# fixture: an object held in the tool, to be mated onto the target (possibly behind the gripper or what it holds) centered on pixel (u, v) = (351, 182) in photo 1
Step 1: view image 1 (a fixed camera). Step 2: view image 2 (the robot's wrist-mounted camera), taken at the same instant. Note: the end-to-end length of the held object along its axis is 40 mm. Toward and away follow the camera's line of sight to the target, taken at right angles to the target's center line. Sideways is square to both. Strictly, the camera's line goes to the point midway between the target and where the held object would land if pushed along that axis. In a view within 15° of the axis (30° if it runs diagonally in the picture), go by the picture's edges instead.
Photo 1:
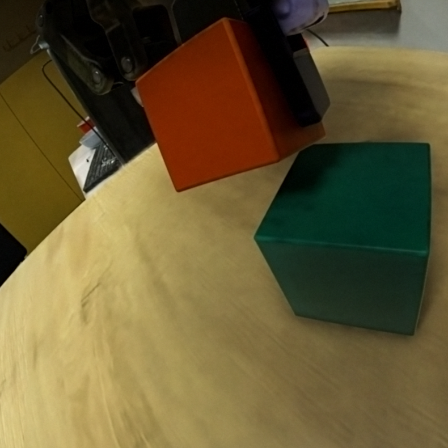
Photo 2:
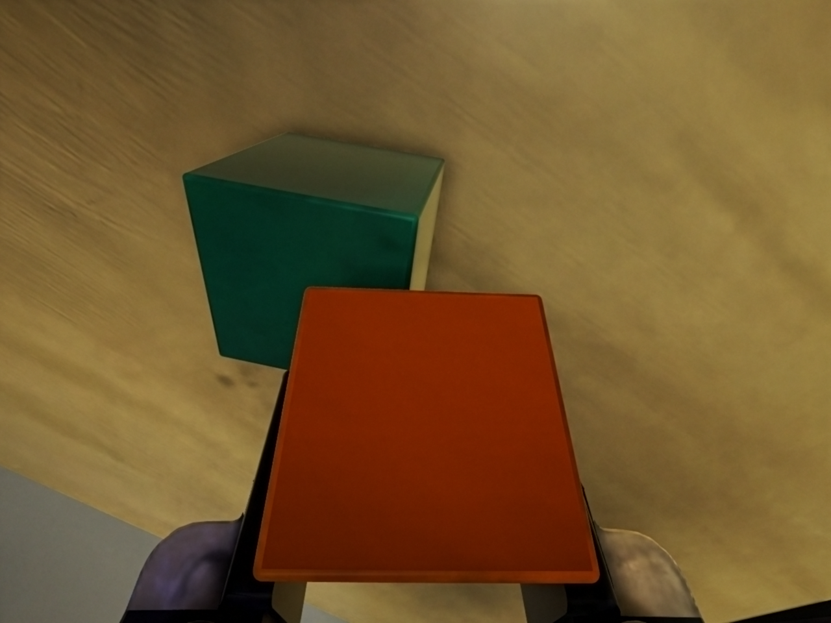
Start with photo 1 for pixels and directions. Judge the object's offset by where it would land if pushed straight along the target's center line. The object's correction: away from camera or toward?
Toward the camera.

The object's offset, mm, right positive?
-27.2 mm

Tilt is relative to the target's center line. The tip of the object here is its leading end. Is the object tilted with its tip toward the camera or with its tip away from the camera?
It's tilted 25° with its tip toward the camera.

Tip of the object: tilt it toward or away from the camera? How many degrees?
Away, 25°
